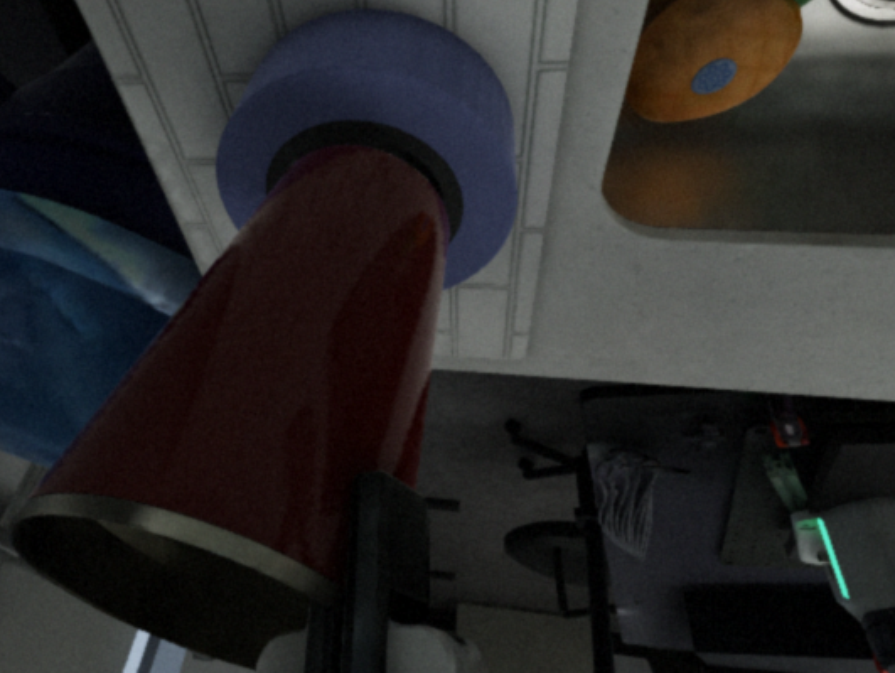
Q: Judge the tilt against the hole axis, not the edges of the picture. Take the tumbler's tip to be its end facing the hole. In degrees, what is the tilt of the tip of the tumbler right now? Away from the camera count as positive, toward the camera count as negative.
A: +4°
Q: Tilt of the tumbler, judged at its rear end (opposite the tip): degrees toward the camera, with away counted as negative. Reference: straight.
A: 4°
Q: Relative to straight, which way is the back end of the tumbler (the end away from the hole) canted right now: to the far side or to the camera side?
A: Camera side
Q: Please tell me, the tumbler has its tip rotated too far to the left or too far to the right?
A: Too far to the right.
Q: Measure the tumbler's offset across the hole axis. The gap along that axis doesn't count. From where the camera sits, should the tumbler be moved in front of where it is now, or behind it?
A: behind
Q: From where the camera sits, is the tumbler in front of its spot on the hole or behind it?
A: in front
